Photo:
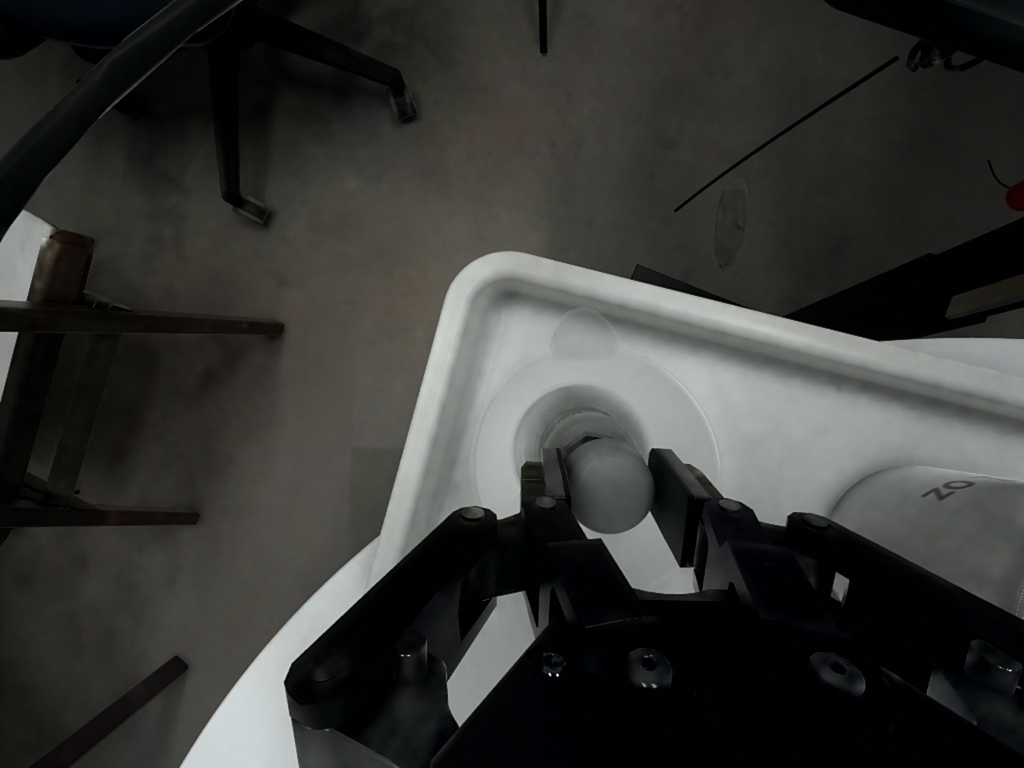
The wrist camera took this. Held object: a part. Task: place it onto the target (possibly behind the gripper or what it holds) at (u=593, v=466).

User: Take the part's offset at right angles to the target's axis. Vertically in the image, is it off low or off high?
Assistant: Low
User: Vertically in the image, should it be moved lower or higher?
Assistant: Higher
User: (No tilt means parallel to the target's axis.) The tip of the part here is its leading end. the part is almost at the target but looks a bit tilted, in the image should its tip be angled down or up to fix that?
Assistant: its tip should be angled down.
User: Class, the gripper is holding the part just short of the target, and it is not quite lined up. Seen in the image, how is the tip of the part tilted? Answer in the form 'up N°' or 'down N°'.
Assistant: up 8°
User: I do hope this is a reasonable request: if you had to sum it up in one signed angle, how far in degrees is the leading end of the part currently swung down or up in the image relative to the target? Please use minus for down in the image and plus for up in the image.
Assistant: +8°
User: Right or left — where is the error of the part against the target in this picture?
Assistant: Right
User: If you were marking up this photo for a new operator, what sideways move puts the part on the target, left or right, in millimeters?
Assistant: Left, 3.3 mm
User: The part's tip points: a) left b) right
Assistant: a
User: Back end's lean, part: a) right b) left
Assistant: a
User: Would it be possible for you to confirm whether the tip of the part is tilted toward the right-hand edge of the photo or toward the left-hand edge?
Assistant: It is tilted toward the left-hand edge.
